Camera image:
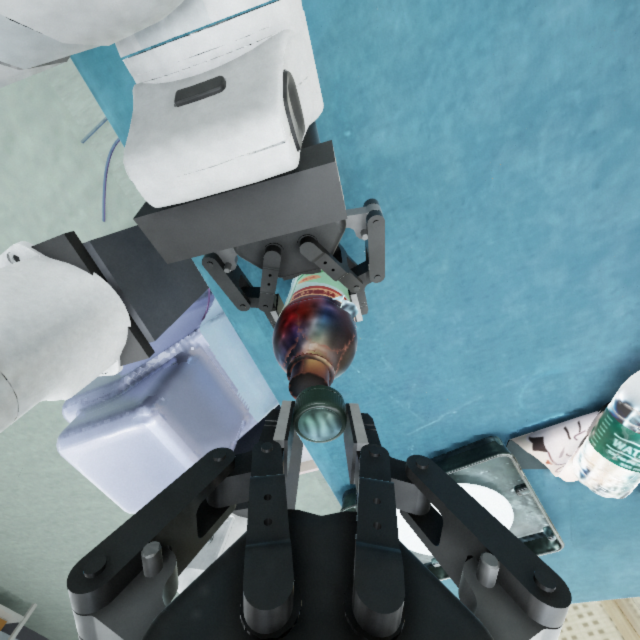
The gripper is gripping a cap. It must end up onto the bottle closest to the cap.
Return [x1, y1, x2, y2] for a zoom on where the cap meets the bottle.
[260, 340, 390, 470]
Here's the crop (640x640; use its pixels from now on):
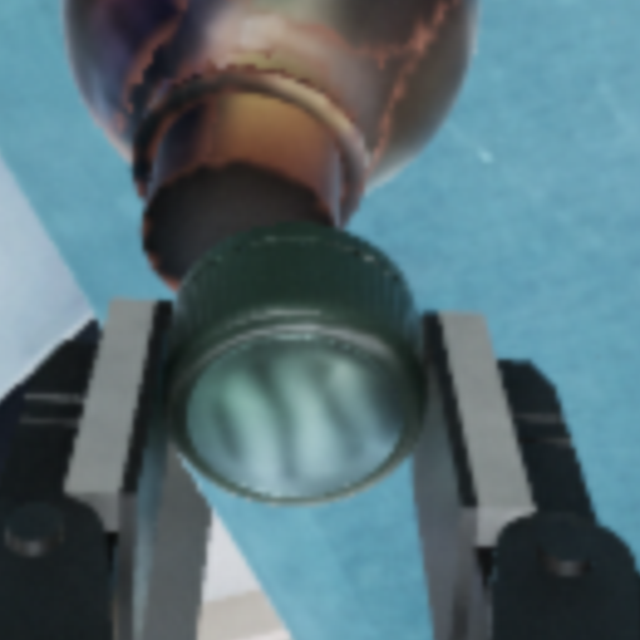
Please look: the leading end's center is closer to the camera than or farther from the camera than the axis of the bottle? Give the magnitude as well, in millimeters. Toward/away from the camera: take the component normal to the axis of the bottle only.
closer, 3 mm
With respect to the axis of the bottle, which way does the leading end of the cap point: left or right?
left
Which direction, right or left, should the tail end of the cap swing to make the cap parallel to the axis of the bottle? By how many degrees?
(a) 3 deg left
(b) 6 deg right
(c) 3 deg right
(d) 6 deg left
a
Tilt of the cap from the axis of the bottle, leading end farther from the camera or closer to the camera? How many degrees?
farther, 1 deg
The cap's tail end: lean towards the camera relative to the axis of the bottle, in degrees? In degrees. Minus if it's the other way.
1
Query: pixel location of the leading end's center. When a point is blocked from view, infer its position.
[294, 318]
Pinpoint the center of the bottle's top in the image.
[239, 239]
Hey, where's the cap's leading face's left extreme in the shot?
[172, 309]
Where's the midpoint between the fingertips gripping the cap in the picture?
[292, 410]
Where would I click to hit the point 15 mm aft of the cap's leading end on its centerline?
[294, 414]
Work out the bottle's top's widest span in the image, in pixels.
198 px
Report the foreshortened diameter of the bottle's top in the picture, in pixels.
155 px
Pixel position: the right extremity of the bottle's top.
[338, 250]
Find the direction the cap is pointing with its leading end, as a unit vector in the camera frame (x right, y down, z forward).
[0.00, -0.45, 0.89]
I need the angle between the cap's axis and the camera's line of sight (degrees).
42 deg
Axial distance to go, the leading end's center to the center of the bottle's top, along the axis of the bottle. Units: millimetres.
16 mm
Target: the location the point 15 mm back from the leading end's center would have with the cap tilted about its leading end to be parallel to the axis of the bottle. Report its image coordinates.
[286, 415]
